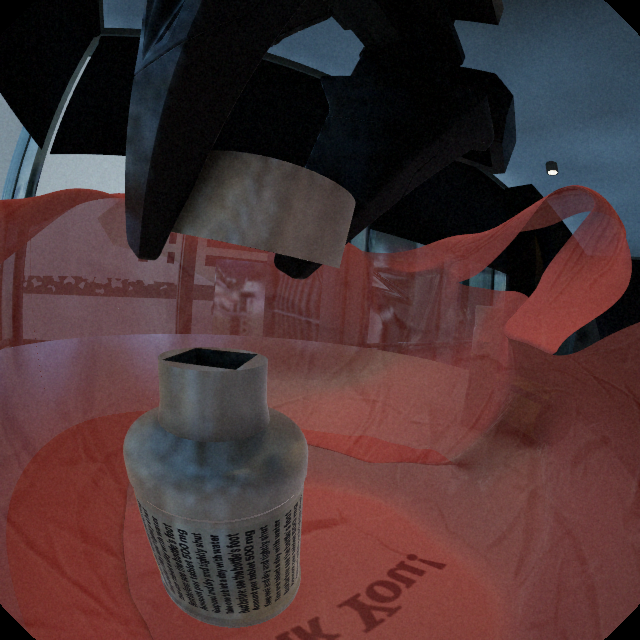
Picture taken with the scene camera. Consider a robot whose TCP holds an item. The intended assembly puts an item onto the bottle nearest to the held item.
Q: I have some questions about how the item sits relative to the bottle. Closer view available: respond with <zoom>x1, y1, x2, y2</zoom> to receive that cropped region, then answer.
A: <zoom>90, 150, 470, 530</zoom>
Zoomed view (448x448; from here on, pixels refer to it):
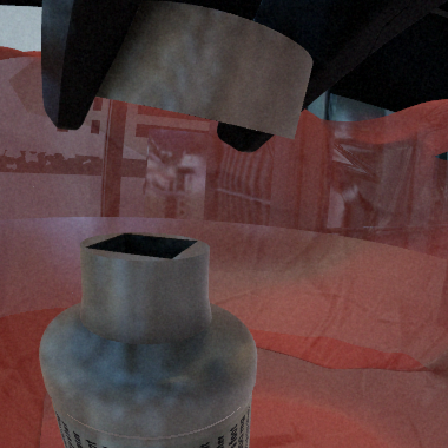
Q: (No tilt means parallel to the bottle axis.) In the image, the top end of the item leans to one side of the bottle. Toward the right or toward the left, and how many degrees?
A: Toward the right, 7.7°
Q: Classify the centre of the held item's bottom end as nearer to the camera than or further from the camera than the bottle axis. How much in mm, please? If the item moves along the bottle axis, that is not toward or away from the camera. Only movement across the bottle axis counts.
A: 18.5 mm nearer
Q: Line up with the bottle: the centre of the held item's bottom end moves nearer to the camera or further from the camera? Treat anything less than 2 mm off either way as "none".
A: Further
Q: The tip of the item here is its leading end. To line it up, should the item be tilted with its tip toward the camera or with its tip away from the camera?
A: Tilt it 9.5° with its tip toward the camera.
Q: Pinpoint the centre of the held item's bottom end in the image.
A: x=187, y=114
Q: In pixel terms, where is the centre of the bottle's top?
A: x=144, y=244
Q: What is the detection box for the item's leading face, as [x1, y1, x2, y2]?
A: [81, 93, 293, 139]
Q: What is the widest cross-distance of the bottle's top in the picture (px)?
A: 130
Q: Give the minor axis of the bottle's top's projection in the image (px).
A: 28
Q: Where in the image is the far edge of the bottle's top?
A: x=147, y=232
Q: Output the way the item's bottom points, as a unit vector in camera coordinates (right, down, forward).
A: [-0.24, 0.95, 0.18]
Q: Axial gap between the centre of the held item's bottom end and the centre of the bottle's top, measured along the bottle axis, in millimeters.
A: 27.9 mm
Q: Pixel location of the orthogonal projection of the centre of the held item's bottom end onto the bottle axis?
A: x=150, y=124
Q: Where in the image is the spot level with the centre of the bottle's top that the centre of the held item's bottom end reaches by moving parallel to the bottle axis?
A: x=180, y=265
